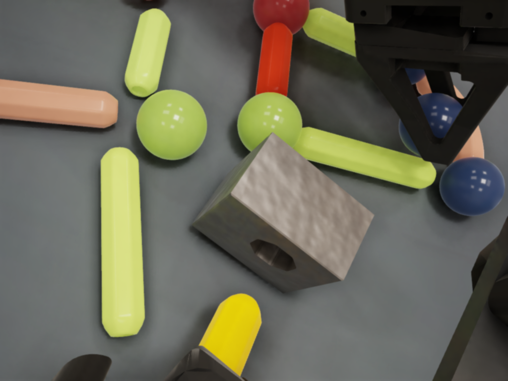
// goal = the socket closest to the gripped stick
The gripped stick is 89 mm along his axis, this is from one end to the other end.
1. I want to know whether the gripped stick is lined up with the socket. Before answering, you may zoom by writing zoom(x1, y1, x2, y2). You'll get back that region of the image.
zoom(180, 191, 370, 381)
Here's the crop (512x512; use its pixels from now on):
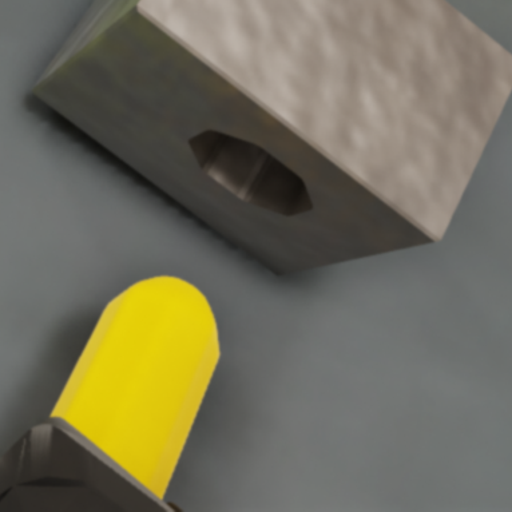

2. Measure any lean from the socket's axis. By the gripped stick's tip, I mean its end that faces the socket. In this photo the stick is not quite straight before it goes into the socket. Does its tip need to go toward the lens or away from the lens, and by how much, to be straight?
Toward the lens, 20.5°

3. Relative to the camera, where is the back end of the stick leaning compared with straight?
Toward the camera

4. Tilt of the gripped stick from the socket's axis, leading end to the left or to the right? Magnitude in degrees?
Left, 4.5 deg

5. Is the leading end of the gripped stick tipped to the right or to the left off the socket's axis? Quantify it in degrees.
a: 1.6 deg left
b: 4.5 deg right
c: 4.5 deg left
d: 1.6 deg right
c

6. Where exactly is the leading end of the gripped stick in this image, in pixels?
(176, 300)

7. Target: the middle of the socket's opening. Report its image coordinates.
(249, 174)

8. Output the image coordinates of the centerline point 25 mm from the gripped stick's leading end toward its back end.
(116, 432)

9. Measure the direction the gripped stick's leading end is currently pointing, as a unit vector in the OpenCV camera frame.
[0.33, -0.57, 0.76]

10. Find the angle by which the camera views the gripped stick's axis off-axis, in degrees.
53.5 deg

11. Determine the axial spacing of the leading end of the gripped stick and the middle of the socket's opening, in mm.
23.9 mm

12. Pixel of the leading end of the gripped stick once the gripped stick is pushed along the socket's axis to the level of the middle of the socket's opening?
(247, 177)

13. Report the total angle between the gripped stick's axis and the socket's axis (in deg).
21.0 deg
